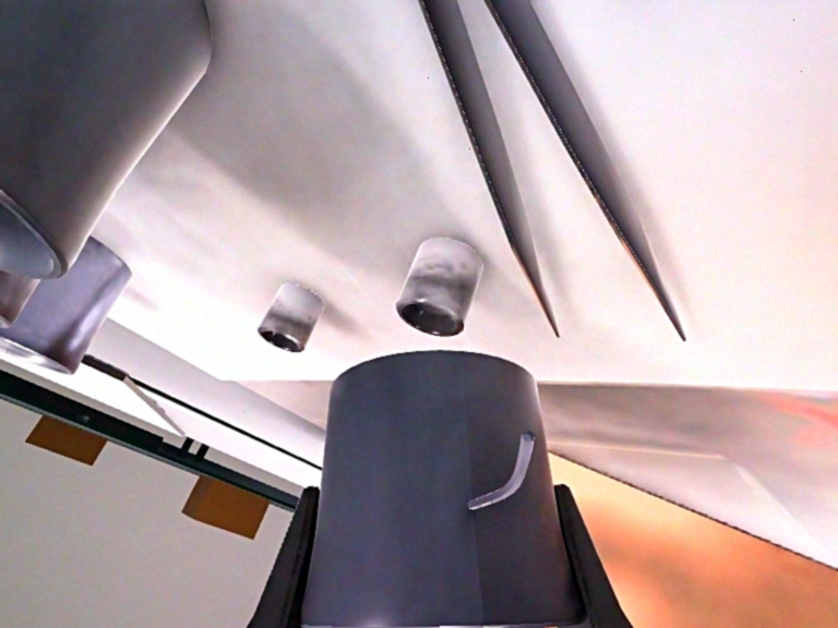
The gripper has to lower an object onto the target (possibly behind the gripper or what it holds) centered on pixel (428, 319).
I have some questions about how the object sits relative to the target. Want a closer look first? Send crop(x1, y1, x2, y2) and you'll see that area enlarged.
crop(170, 188, 610, 628)
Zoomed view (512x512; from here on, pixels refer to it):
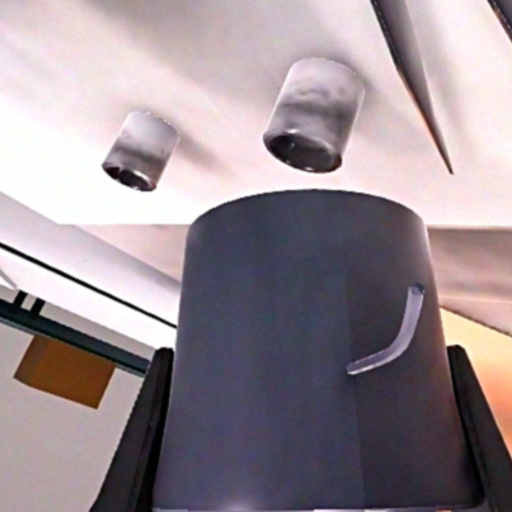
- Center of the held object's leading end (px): [306, 240]
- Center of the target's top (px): [301, 153]
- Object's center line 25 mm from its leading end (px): [309, 358]
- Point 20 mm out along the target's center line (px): [270, 239]
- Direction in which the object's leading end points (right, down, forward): [-0.02, -0.87, 0.50]
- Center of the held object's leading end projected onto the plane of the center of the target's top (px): [324, 185]
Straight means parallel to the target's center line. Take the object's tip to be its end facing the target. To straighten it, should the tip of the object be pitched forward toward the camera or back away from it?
The tip should be pitched forward toward the camera.
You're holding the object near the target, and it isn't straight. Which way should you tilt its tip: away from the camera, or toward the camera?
toward
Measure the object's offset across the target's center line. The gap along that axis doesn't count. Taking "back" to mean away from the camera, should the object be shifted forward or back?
forward
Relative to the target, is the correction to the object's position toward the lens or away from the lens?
Toward the lens
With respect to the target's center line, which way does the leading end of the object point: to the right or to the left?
Left
